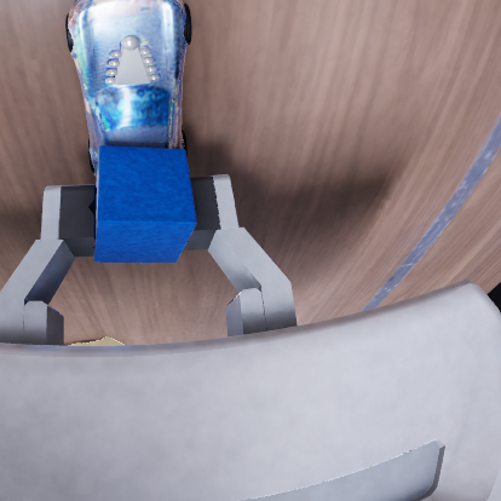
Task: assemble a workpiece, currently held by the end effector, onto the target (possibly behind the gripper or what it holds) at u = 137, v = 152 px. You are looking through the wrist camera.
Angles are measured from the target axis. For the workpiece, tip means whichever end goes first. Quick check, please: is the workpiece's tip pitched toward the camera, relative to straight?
Yes
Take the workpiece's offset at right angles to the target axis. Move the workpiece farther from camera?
No
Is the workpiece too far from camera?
Yes
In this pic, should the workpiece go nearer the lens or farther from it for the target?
Nearer
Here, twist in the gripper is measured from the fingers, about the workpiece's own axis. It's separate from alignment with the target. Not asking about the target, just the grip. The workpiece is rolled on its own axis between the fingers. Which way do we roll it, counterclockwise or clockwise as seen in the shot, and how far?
Counterclockwise, 10°
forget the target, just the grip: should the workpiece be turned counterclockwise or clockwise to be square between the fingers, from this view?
counterclockwise
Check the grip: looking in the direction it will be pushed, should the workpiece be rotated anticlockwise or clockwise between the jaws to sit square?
It should be rotated anticlockwise between the jaws.
